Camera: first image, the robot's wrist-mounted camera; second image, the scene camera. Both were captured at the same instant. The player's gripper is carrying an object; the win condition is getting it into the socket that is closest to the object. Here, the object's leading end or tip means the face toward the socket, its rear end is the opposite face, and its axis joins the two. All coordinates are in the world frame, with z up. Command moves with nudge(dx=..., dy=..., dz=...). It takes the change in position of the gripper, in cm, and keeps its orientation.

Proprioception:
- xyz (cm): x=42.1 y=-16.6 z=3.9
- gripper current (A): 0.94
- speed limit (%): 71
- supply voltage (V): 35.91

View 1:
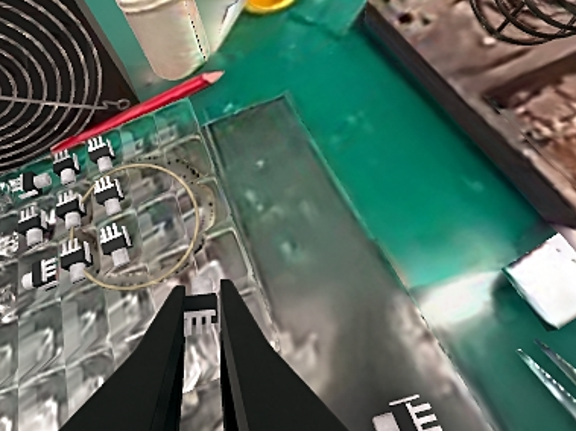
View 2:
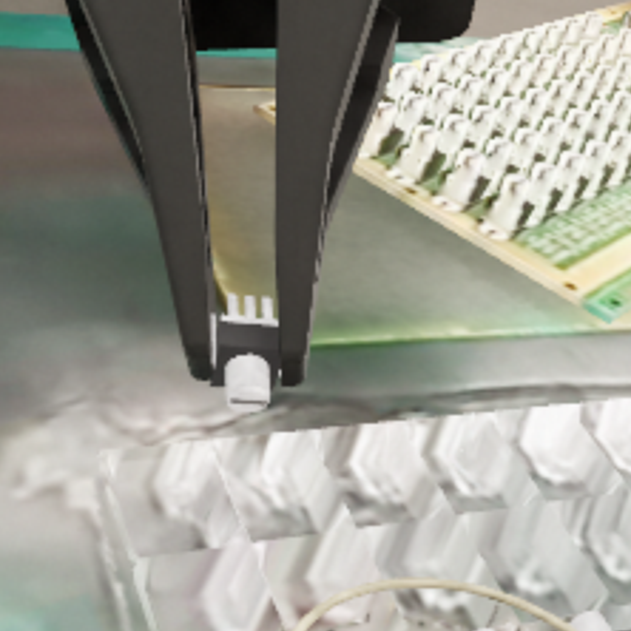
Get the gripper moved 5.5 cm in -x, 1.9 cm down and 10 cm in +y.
nudge(dx=-5.5, dy=10.0, dz=-1.9)
